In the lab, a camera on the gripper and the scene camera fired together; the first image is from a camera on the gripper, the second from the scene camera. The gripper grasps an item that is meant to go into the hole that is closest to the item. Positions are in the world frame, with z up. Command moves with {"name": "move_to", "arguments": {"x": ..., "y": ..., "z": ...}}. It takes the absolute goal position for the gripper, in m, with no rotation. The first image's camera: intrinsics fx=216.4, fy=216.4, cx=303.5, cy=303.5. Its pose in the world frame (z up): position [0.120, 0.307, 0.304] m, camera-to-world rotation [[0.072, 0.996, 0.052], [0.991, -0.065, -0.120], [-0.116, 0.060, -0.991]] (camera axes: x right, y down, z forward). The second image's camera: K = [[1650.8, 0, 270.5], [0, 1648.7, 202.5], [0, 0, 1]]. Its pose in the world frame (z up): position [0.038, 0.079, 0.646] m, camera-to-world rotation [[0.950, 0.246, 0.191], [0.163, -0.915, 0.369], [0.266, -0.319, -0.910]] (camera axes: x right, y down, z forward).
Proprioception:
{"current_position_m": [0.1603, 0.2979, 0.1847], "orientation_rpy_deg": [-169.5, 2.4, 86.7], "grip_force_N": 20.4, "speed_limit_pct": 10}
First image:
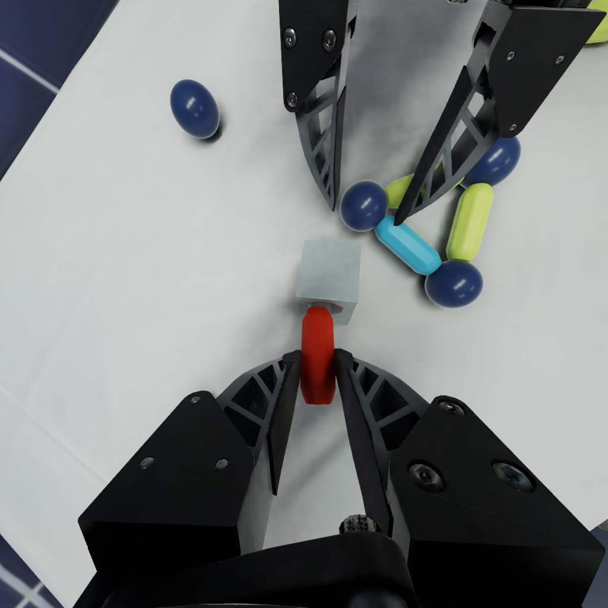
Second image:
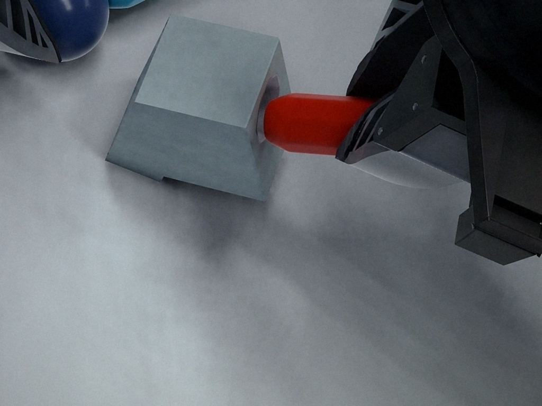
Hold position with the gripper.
{"name": "move_to", "arguments": {"x": 0.1603, "y": 0.2979, "z": 0.1847}}
